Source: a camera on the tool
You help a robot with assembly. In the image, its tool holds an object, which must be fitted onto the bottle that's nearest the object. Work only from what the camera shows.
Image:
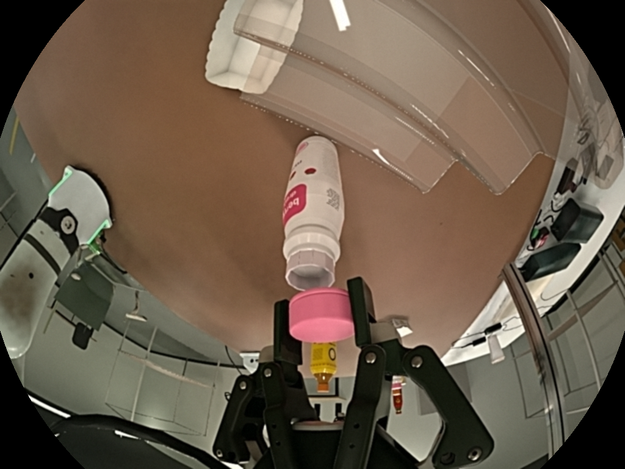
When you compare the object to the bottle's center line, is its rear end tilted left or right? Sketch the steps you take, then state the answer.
Leading end at [322, 303]
10 mm back along its center line: [323, 318]
If it were straight, that would be at [322, 318]
The difference has a component of 1.3 px right
At about 1.75 px/mm, that's 1.3 / 1.75 = 0.7 mm
Its rear end leans asin(0.7 / 10) = 4° that way, so its leading end points left
=> right
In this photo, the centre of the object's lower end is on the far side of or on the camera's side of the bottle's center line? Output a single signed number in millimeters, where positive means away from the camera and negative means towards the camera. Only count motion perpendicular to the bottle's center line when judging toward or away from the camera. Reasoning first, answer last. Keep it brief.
Leading end at [322, 303], bottle at [310, 279]
Gap along the axis ≈ 22.9 mm
Pushed straight on, it lands at [323, 272]
Its miss has a component of 6.8 px towards the camera
Scale that way ≈ 0.86 px/mm
Offset = 6.8 / 0.86 = 7.9 mm
=> -7.9
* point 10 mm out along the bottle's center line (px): [309, 291]
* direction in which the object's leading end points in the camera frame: [-0.04, -0.70, 0.71]
